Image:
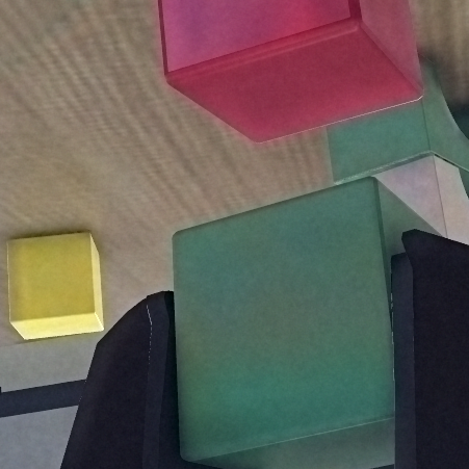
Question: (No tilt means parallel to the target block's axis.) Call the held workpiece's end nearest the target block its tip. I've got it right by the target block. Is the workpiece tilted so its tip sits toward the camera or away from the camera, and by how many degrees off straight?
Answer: Tip away from the camera, 5°
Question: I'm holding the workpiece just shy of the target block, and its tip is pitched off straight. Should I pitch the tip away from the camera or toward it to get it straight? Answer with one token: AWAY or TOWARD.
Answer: TOWARD
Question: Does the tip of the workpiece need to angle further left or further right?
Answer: Further left
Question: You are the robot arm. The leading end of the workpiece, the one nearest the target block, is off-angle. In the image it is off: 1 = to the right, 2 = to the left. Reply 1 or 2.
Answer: 1
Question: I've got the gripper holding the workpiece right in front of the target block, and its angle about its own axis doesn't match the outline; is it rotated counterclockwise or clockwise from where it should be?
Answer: It's rotated 3° counterclockwise from where it should be.
